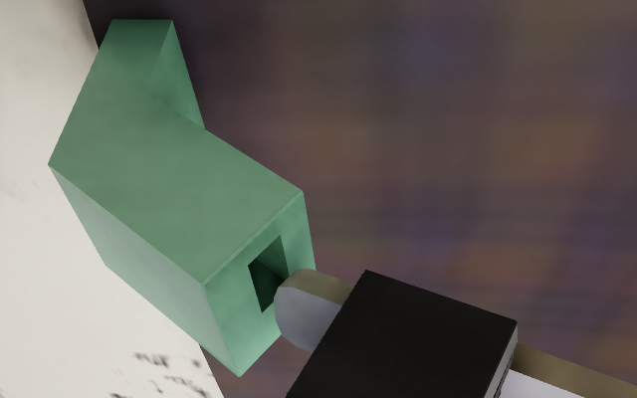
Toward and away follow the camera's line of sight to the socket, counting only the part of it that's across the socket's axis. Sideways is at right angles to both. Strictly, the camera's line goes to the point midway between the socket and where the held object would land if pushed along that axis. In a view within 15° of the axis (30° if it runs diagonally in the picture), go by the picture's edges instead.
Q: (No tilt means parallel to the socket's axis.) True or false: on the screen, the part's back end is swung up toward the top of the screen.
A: True

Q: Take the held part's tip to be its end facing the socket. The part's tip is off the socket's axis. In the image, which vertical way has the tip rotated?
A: Down

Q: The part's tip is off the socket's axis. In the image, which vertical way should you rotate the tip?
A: Up

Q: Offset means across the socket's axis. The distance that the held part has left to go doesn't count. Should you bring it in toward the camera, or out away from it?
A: In toward the camera

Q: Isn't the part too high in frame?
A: No

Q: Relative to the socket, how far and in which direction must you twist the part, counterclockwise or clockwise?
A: Twist it 17° counterclockwise.

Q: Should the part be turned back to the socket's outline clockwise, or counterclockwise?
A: counterclockwise
